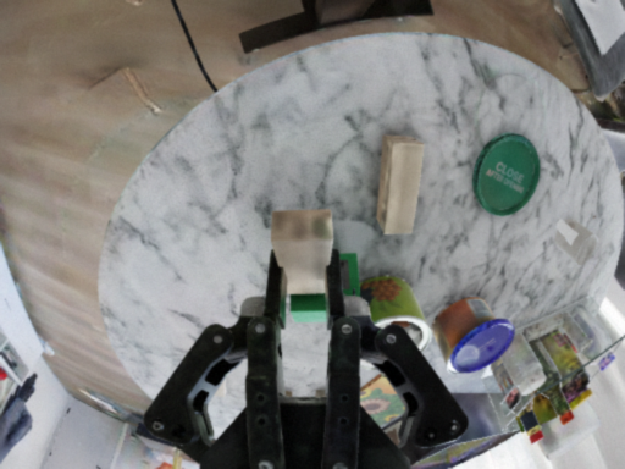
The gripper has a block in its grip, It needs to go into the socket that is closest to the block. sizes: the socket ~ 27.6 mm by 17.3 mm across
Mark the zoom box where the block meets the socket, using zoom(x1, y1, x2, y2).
zoom(230, 200, 360, 330)
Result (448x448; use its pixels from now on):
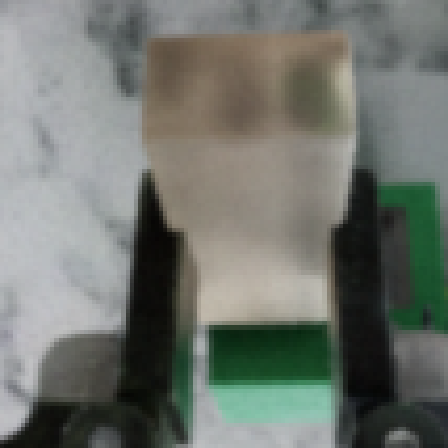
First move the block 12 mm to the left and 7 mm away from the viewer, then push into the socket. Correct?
No. That move goes the wrong way. Swing the block's back end 3 degrees toward the viewer, pivoting on its leading end. Shift the block 12 mm to the right and 7 mm away from the viewer. Then guide it straight in.
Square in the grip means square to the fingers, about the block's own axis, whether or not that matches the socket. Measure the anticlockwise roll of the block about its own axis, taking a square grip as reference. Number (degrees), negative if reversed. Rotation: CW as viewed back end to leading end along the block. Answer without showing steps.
1
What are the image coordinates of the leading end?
[262, 287]
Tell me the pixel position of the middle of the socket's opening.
[325, 257]
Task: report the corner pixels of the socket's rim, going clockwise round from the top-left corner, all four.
[254, 217], [393, 213], [399, 299], [255, 302]
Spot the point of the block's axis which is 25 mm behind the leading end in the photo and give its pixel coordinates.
[258, 240]
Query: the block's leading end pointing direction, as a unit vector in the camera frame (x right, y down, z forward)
[0.00, 0.48, 0.88]
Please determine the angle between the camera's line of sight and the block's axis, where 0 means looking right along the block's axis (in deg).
18 degrees
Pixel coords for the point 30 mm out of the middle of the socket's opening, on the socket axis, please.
[333, 202]
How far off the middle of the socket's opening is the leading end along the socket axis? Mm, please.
Can't tell exactly from this far: roughly 0 to 6 mm. A closer look would help.
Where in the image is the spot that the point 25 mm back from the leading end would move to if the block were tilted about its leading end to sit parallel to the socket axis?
[258, 246]
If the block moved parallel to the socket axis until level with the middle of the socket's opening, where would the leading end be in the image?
[262, 289]
